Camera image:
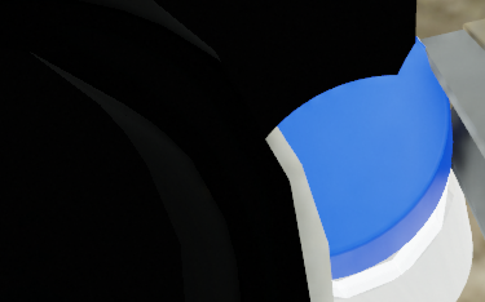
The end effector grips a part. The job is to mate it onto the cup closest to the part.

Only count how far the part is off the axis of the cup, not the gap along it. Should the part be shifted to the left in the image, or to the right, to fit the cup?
It should be shifted to the right.

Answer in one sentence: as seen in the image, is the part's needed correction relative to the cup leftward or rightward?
Its needed correction is rightward.

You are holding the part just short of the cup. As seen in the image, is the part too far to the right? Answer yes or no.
No

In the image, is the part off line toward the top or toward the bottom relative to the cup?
Toward the top

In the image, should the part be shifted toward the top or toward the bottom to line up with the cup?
Toward the bottom

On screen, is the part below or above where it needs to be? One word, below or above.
above

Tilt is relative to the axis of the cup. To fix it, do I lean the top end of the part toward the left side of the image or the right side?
Left side

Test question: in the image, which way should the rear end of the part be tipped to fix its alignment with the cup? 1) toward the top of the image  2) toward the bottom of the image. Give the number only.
2

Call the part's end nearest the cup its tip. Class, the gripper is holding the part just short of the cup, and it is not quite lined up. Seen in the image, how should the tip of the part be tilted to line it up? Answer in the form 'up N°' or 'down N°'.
up 4.7°
